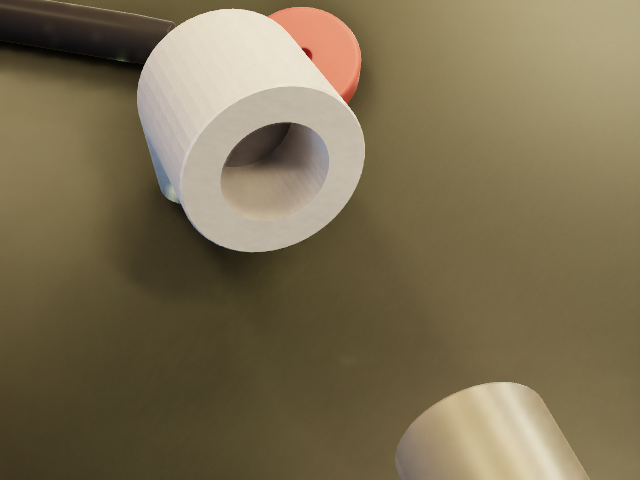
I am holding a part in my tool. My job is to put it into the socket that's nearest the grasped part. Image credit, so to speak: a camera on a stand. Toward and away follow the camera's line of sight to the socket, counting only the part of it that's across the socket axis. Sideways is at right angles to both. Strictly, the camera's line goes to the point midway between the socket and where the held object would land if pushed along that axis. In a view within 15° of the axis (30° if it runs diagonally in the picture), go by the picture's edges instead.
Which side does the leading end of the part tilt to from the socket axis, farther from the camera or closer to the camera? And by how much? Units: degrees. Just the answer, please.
1.4° closer
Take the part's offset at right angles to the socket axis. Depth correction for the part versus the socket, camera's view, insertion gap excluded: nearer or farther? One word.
farther
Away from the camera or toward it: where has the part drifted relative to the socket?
Toward it
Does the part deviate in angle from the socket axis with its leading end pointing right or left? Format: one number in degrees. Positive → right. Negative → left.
+5.8
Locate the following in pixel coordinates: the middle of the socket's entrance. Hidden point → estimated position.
(275, 173)
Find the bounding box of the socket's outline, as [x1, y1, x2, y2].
[220, 122, 329, 221]
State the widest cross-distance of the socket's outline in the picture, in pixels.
115
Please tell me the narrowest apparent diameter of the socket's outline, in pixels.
91
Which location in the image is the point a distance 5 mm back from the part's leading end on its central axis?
(483, 463)
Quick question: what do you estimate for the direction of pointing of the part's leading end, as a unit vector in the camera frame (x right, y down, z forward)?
[-0.29, -0.63, 0.72]
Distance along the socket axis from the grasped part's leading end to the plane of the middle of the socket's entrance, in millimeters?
104 mm
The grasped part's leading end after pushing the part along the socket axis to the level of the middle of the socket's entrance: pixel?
(253, 113)
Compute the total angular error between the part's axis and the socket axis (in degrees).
6.0
